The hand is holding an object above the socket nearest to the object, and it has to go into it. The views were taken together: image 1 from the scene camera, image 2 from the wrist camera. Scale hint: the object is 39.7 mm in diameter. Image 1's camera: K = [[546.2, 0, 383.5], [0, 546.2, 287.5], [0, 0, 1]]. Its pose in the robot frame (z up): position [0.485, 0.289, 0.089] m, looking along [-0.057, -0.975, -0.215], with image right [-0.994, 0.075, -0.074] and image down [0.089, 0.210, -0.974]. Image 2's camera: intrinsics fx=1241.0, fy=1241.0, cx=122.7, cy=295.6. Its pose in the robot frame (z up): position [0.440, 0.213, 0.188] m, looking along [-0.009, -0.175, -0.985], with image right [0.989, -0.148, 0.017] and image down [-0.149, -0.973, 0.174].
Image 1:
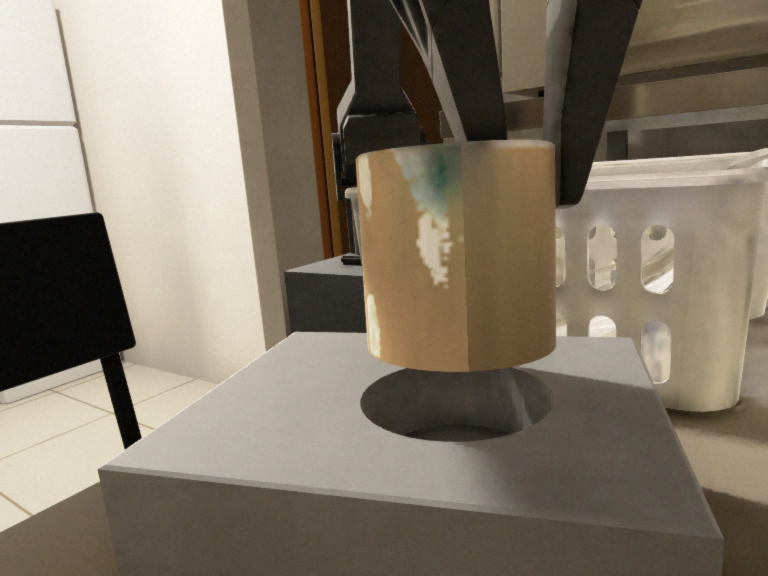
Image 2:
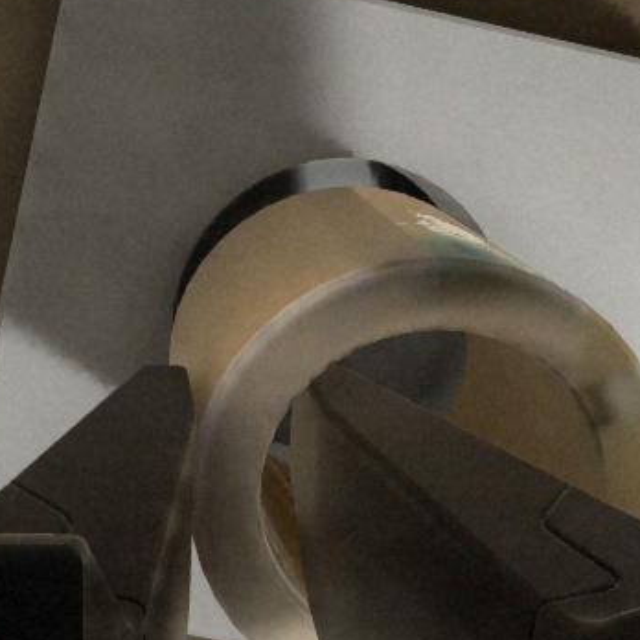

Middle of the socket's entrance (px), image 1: (454, 394)
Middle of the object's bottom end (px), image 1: (459, 342)
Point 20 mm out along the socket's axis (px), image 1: (450, 306)
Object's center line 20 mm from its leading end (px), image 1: (456, 250)
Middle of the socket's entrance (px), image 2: (340, 326)
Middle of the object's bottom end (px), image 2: (343, 359)
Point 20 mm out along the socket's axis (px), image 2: (375, 364)
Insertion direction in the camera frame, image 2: [-0.02, -0.17, 0.98]
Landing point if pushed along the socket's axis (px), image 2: (326, 338)
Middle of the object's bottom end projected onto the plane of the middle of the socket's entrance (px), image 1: (462, 391)

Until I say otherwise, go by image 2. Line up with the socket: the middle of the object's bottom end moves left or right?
Right

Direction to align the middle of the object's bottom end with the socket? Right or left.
Right

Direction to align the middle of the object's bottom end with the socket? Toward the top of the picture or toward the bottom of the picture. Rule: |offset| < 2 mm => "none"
none

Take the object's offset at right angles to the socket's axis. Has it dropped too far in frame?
Yes

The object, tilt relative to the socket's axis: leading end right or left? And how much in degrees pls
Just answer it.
Right, 1 degree

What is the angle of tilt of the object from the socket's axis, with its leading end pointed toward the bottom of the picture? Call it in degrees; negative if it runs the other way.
-3

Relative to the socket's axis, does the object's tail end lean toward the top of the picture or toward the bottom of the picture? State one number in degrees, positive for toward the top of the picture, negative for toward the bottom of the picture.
-3
